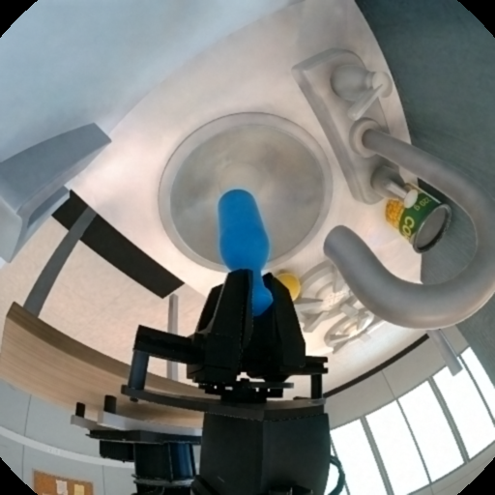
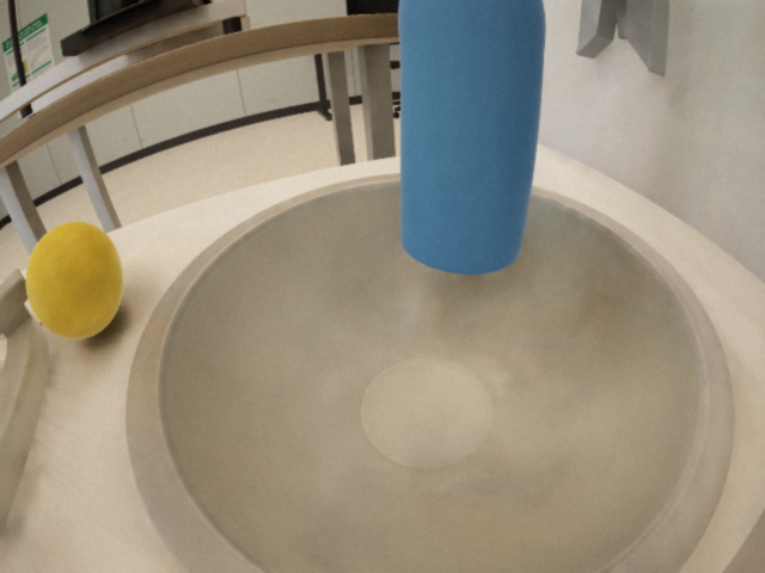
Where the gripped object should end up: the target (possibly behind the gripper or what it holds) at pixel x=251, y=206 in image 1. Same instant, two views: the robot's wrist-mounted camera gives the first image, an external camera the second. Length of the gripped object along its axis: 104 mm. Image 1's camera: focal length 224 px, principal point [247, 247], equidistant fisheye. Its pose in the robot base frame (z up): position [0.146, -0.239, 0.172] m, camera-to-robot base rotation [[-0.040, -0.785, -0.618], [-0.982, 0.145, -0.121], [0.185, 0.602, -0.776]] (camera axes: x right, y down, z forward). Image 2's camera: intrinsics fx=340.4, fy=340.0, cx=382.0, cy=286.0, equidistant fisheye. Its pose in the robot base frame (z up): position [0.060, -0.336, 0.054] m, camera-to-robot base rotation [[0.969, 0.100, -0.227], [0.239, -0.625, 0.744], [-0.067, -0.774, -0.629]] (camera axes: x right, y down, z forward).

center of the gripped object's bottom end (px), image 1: [237, 206]
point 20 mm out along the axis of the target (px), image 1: [256, 218]
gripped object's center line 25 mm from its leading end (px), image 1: [239, 221]
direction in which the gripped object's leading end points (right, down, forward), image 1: [-0.12, -0.59, 0.80]
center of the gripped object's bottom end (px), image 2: [460, 243]
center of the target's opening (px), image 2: [439, 283]
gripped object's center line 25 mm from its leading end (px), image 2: [468, 151]
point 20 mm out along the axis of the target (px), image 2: [442, 208]
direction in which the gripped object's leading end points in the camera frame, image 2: [0.03, 0.81, 0.59]
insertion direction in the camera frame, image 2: [0.07, 0.77, 0.63]
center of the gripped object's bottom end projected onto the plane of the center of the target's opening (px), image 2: [459, 254]
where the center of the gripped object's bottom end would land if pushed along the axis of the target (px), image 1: [236, 204]

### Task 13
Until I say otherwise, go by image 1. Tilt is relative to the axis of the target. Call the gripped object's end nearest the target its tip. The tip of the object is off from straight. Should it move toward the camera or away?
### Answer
toward

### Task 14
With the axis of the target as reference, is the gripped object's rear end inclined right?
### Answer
no

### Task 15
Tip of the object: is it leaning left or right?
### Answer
Right.

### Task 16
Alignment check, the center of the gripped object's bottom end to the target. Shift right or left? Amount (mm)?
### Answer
11.6 mm right

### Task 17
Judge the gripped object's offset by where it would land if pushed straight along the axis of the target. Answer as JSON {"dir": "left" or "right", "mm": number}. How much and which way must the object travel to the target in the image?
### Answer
{"dir": "right", "mm": 11.6}

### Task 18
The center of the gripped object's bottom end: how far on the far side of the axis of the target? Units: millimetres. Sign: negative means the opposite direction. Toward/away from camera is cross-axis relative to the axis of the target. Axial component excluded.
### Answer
-7.5

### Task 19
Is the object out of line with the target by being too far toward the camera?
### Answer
Yes

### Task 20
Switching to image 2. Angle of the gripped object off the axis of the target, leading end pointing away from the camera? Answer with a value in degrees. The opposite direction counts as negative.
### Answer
-4
